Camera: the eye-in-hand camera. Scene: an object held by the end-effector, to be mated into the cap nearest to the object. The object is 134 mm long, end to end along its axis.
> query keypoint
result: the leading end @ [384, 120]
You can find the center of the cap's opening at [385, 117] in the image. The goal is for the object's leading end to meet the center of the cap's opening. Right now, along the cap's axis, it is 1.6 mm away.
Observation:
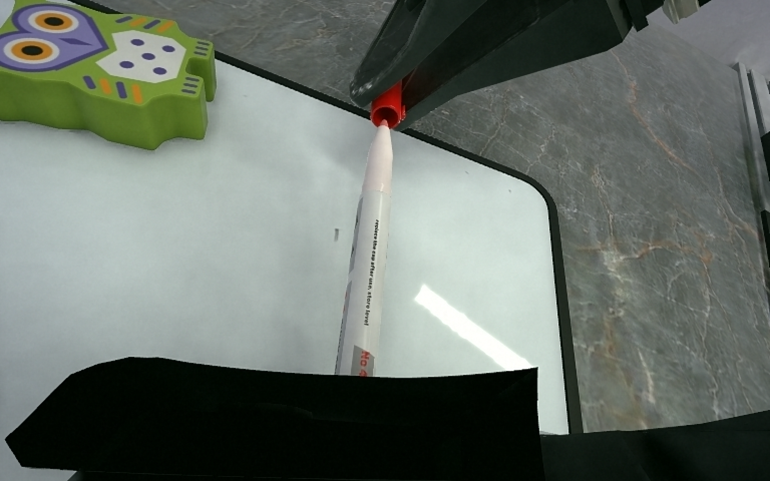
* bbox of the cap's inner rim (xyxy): [373, 106, 398, 128]
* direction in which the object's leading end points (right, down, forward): [0.08, -0.89, 0.46]
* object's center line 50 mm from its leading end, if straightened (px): [379, 239]
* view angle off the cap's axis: 37°
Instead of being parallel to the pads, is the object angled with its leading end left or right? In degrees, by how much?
right, 1°
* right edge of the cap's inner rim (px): [398, 118]
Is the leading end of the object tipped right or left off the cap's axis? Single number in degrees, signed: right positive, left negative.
+3
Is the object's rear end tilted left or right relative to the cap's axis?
left
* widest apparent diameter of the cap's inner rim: 25 px
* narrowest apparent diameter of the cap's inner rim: 21 px
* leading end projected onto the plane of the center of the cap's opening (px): [384, 117]
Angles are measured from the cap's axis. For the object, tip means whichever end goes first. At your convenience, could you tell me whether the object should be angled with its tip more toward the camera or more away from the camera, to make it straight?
Away
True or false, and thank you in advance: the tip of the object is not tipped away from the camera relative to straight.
True
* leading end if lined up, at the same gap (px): [385, 120]
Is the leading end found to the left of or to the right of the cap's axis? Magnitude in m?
left, 0.0003 m
